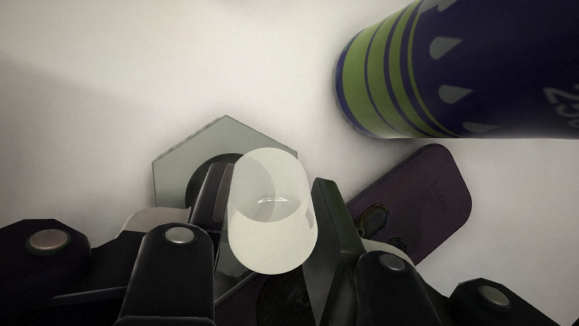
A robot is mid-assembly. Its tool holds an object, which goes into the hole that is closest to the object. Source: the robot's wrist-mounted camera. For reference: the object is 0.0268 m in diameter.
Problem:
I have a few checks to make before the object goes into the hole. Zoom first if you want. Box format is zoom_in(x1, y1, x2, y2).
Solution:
zoom_in(90, 0, 380, 290)
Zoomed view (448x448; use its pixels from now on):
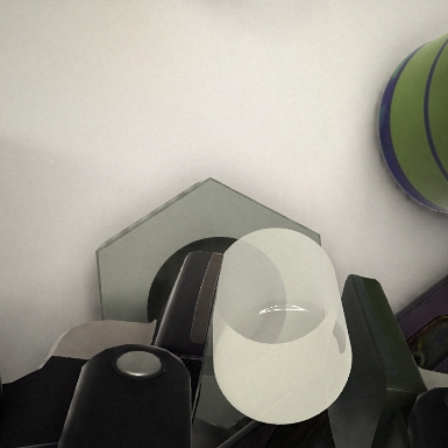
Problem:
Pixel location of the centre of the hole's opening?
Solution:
(219, 306)
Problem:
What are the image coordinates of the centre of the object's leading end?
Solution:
(275, 287)
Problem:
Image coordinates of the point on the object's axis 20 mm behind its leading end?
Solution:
(279, 325)
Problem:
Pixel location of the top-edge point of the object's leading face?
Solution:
(275, 227)
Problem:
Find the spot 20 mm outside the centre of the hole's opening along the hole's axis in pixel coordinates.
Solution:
(236, 323)
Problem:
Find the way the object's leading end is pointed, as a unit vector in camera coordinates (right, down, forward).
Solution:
[-0.10, -0.28, 0.95]
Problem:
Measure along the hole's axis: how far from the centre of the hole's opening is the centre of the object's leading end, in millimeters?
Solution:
Can't tell exactly from nearly end-on: about 2 to 15 mm. A look from the side would help.
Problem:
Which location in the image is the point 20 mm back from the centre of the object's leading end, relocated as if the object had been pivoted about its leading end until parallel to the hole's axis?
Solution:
(302, 301)
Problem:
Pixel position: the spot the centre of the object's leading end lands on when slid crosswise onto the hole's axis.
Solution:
(223, 310)
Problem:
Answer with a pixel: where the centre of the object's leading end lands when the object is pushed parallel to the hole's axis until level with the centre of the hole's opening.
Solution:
(268, 284)
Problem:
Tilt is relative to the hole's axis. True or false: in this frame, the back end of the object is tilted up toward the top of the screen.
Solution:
False
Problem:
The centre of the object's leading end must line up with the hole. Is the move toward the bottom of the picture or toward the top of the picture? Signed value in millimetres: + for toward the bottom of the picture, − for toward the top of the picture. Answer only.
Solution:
4.5
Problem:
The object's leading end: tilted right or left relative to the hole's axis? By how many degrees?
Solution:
12.0° right
